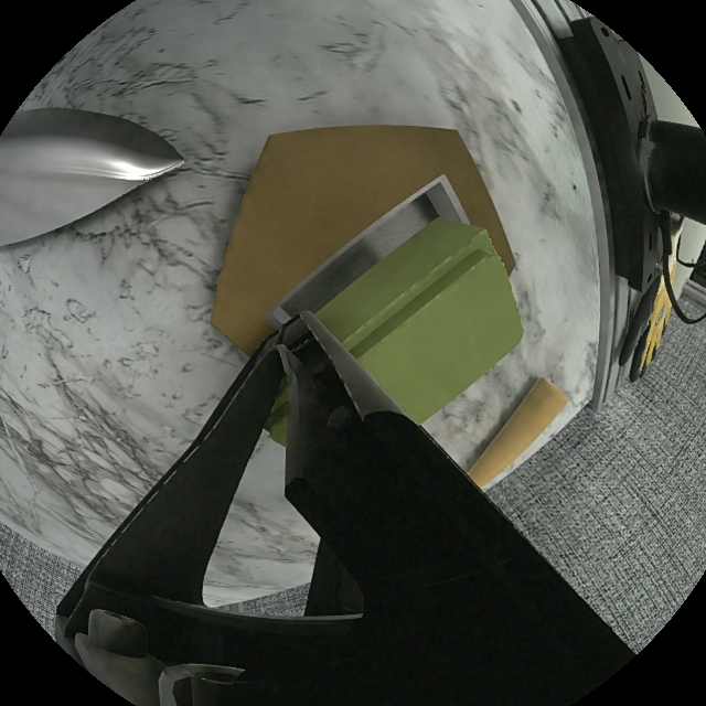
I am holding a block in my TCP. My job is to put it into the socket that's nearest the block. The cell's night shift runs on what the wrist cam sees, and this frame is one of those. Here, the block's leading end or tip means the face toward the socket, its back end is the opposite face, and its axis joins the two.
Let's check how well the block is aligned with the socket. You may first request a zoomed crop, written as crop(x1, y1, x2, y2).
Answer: crop(190, 40, 620, 470)
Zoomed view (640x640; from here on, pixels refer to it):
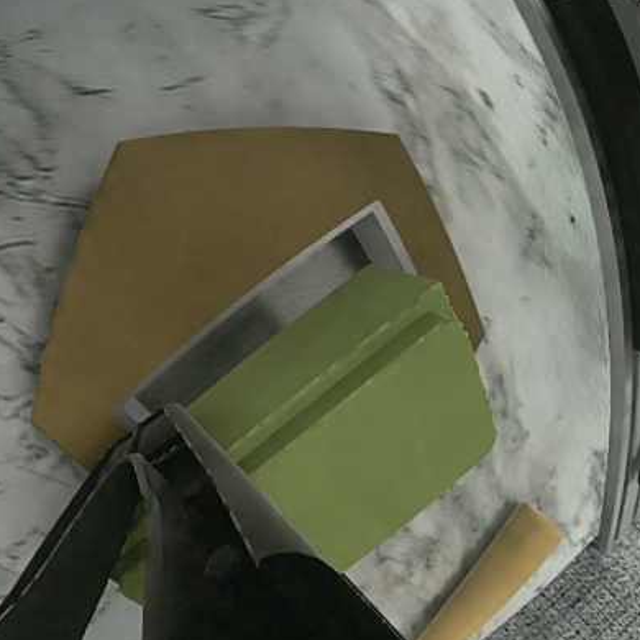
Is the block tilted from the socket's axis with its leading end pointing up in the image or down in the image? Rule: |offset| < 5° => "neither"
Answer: neither
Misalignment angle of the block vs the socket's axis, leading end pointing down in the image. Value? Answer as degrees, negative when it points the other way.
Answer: -1
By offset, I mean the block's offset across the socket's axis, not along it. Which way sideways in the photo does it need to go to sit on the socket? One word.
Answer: right
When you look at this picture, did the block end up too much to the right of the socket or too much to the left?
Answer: left
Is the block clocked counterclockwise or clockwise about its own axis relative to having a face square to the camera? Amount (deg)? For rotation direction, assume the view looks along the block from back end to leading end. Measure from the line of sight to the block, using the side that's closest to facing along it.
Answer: counterclockwise, 3°
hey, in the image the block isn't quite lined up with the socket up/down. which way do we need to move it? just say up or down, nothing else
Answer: up
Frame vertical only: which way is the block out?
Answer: Toward the bottom
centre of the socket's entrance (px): (294, 362)
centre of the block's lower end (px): (276, 436)
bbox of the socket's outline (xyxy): [121, 210, 433, 502]
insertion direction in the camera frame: [-0.27, -0.51, 0.82]
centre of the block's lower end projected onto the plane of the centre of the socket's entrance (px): (254, 406)
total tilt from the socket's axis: 1°
